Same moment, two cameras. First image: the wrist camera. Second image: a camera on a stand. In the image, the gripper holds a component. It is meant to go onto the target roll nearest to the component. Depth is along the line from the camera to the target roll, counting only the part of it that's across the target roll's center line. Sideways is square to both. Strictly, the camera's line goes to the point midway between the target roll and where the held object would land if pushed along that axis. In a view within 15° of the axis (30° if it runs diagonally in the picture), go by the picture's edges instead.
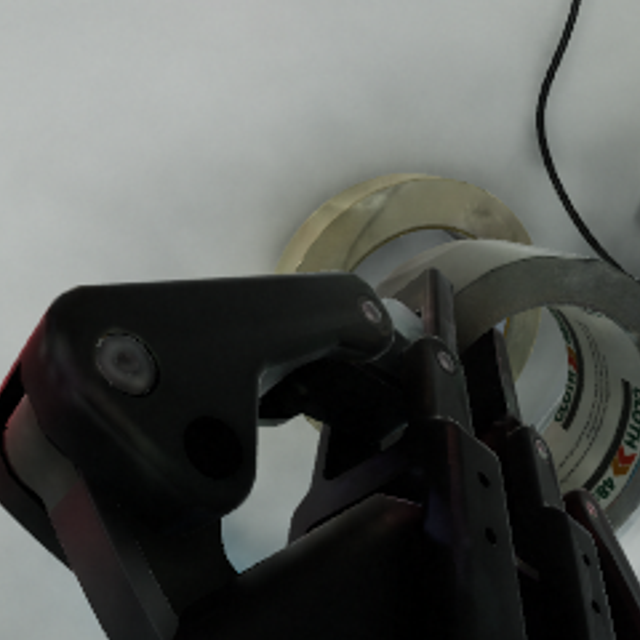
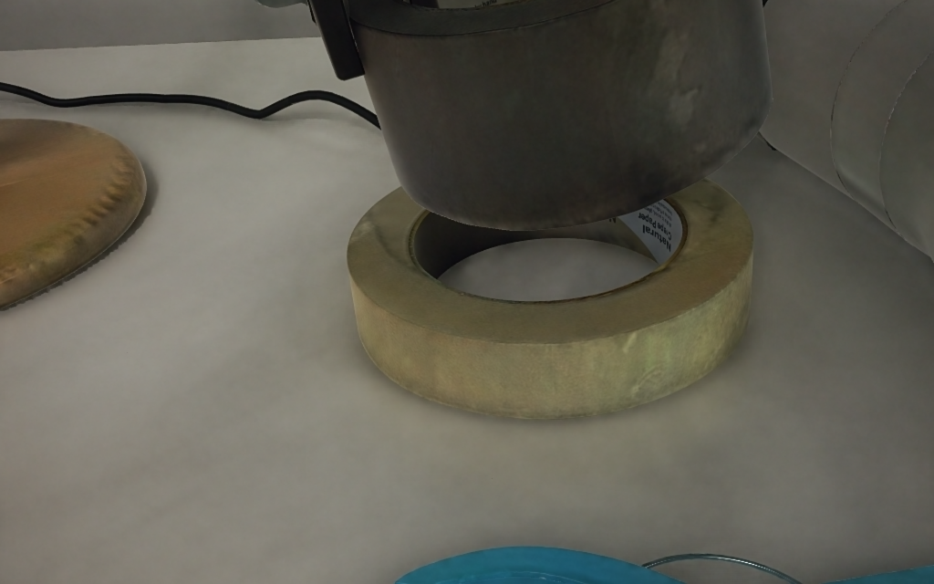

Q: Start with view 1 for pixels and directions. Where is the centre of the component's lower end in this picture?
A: [473, 385]

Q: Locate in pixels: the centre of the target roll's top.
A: [425, 327]

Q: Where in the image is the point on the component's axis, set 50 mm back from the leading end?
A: [545, 441]

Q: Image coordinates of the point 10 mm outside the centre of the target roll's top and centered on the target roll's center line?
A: [437, 335]

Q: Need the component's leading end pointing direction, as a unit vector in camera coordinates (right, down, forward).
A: [-0.30, -0.14, 0.94]

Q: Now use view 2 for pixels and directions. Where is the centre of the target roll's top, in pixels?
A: [545, 229]

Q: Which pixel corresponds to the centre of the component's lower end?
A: [579, 124]

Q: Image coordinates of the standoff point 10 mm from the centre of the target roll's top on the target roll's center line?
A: [543, 198]

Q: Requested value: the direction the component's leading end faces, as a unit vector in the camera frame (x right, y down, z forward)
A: [0.25, 0.79, 0.55]

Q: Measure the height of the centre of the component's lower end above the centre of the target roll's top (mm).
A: 34 mm

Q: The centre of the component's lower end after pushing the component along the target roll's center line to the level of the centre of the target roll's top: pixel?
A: [582, 234]

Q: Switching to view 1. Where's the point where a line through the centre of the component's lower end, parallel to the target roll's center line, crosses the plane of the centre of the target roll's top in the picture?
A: [429, 351]

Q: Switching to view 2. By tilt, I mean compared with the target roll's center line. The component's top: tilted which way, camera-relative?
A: Toward the camera.

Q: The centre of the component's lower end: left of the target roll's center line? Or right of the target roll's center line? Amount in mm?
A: right, 11 mm

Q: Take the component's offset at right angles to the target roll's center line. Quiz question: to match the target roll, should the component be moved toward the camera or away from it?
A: Away from it

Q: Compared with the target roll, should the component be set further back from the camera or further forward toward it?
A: Further back

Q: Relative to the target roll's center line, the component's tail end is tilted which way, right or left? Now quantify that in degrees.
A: left, 10°

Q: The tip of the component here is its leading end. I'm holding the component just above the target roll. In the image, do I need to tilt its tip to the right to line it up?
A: No

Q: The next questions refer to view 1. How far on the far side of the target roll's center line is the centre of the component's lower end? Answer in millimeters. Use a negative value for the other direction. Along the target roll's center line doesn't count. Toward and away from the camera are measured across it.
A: +9

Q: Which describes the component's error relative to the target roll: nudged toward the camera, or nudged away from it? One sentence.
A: It's nudged away from the camera.
